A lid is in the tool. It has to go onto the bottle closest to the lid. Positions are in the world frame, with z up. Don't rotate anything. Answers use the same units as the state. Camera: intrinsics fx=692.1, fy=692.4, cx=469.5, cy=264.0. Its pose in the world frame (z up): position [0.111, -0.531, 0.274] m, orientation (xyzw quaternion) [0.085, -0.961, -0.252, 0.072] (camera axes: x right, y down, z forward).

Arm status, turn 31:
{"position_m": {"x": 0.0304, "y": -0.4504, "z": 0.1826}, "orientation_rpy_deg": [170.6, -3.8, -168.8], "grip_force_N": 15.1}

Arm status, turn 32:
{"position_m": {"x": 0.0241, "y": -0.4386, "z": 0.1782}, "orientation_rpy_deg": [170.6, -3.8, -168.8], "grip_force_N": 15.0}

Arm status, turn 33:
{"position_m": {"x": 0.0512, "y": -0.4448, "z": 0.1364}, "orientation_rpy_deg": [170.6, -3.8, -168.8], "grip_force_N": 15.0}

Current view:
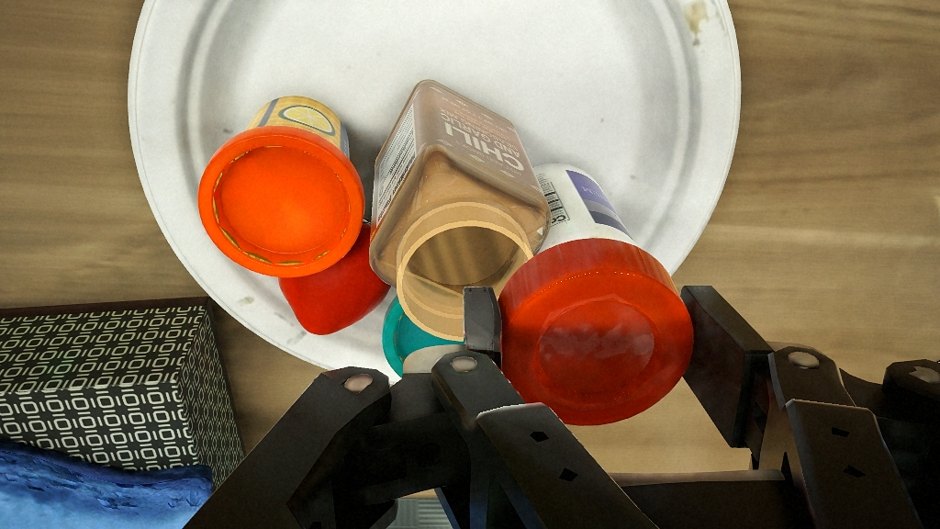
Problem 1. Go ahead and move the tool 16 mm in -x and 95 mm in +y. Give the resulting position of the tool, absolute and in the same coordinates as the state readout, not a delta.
{"x": 0.0352, "y": -0.3498, "z": 0.1364}
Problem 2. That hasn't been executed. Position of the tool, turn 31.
{"x": 0.0304, "y": -0.4504, "z": 0.1826}
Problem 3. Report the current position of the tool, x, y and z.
{"x": 0.0512, "y": -0.4448, "z": 0.1364}
